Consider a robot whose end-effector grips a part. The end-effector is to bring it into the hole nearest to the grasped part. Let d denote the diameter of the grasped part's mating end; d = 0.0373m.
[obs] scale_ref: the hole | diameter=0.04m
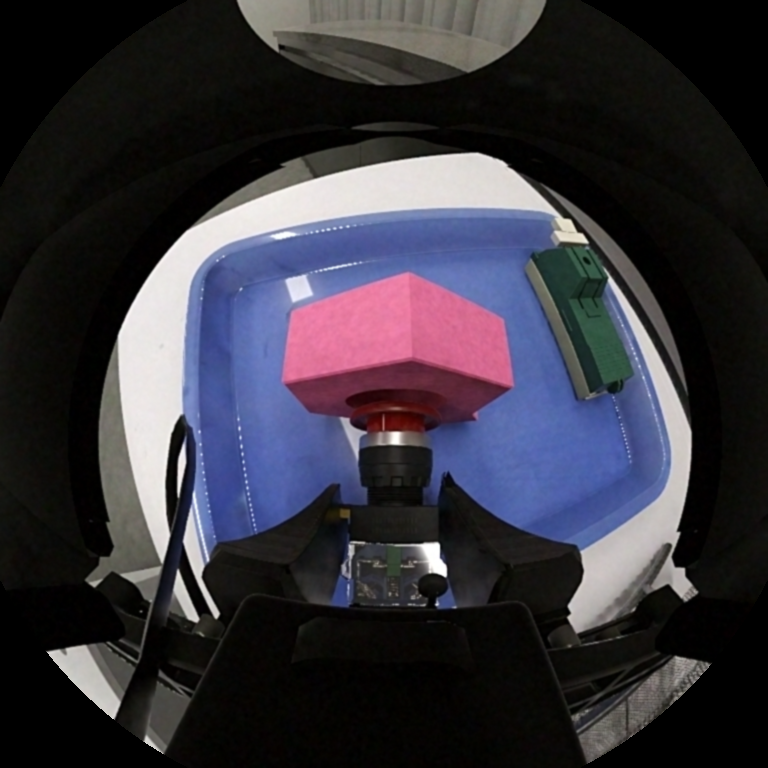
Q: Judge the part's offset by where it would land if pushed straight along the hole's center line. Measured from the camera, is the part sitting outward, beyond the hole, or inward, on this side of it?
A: Outward
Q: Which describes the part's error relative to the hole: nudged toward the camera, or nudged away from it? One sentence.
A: It's nudged away from the camera.
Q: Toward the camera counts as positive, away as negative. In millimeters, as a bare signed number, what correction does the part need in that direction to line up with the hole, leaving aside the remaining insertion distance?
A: 5.0
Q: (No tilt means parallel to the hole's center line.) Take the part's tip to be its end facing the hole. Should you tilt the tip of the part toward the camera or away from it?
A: toward
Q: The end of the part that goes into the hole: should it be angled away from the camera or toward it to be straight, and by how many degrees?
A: Toward the camera, 5°
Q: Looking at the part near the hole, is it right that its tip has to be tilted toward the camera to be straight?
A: Yes
